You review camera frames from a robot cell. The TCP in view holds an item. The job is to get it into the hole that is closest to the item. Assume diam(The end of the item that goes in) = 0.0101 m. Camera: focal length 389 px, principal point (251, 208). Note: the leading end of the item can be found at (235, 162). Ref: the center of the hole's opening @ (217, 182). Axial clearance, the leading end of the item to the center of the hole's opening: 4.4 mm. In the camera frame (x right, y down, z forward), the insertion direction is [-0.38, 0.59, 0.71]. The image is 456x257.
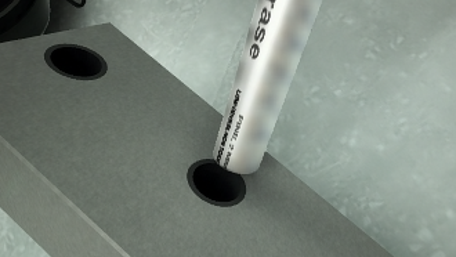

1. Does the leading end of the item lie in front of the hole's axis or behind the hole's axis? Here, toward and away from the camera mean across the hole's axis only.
Behind
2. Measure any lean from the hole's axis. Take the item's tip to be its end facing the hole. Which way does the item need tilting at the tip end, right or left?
Left
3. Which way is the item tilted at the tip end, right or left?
Right
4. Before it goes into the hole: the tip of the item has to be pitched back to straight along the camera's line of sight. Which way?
Away from the lens
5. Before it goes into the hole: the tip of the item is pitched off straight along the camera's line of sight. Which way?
Toward the lens
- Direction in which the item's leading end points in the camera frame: [-0.30, 0.76, 0.57]
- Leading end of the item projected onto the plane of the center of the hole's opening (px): (228, 175)
